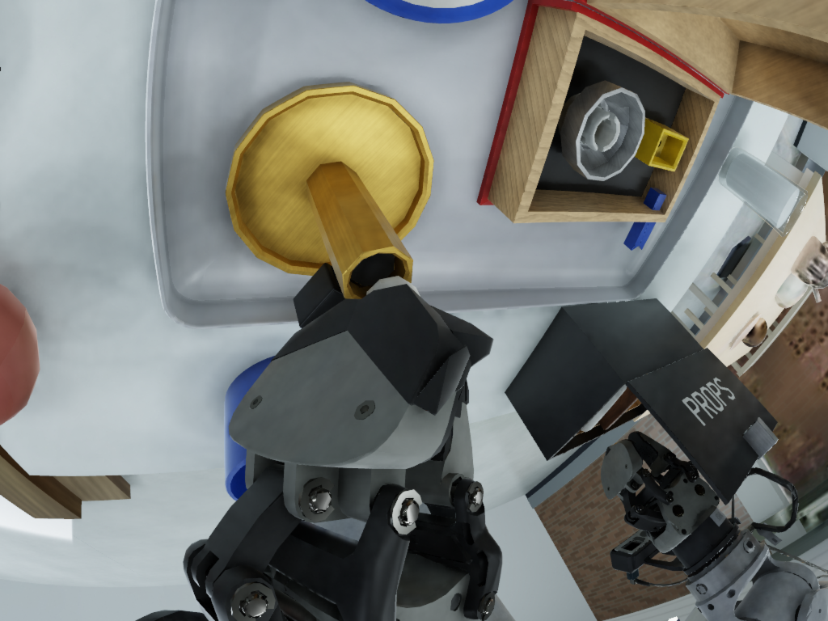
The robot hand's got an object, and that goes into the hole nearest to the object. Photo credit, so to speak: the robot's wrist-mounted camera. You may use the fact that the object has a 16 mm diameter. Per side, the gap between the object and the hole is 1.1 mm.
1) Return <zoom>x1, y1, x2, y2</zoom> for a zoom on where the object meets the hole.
<zoom>310, 220, 450, 360</zoom>
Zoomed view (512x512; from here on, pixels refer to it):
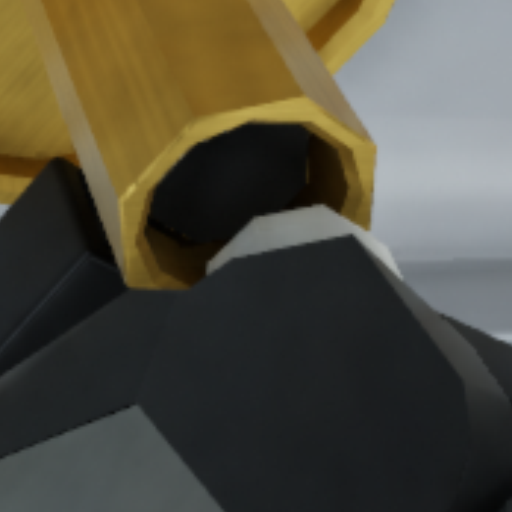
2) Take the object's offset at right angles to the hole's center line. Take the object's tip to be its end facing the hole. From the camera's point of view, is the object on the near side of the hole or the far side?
The far side.
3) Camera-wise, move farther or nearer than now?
Nearer
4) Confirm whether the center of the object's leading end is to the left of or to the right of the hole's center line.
Right
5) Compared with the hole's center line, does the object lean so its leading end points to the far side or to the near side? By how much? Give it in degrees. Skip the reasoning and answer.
Near side, 2°
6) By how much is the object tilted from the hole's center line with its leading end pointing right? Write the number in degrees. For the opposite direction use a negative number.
+3
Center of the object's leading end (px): (286, 268)
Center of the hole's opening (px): (251, 217)
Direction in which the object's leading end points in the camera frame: [-0.33, -0.71, 0.62]
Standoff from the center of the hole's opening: 3.2 mm
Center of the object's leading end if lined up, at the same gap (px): (263, 240)
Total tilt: 3°
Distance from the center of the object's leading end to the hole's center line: 4.4 mm
